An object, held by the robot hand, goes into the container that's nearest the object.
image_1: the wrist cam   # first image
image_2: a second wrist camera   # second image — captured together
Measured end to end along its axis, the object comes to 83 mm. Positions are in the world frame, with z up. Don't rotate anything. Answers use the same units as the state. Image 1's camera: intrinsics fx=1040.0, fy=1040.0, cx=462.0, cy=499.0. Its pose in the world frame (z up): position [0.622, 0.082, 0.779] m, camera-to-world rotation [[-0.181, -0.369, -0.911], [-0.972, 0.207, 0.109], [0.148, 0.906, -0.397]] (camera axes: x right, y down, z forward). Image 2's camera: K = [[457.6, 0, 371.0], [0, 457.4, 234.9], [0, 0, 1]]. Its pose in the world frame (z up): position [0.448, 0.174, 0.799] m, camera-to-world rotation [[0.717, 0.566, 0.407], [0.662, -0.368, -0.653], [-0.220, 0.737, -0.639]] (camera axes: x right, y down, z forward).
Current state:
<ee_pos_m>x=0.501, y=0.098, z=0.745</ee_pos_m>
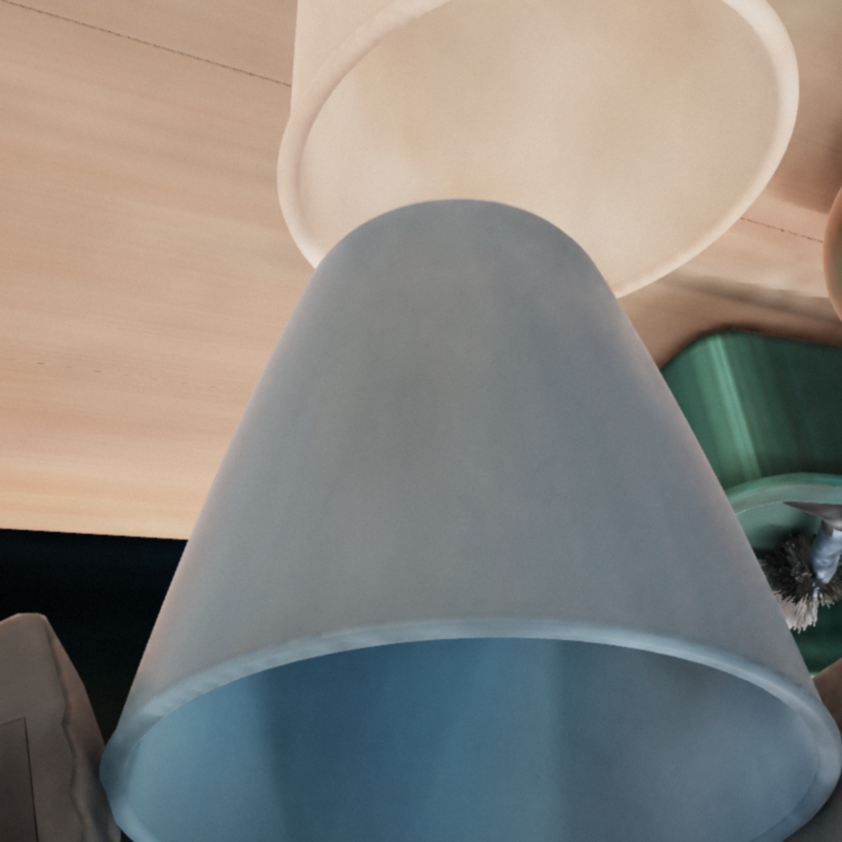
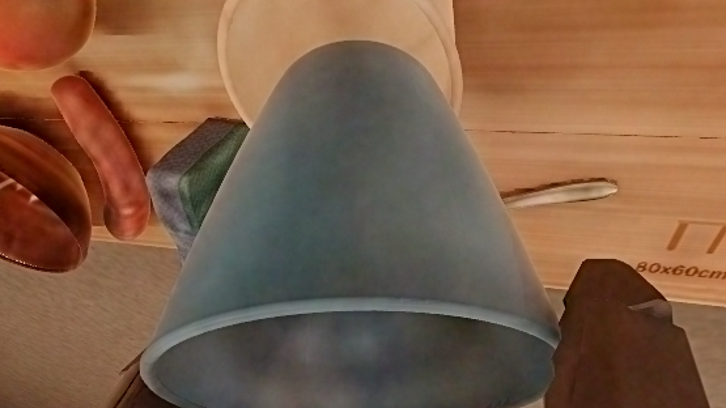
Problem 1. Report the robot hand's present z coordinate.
0.745
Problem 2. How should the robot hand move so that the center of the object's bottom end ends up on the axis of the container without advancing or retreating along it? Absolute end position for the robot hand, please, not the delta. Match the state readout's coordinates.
x=0.497, y=0.080, z=0.745
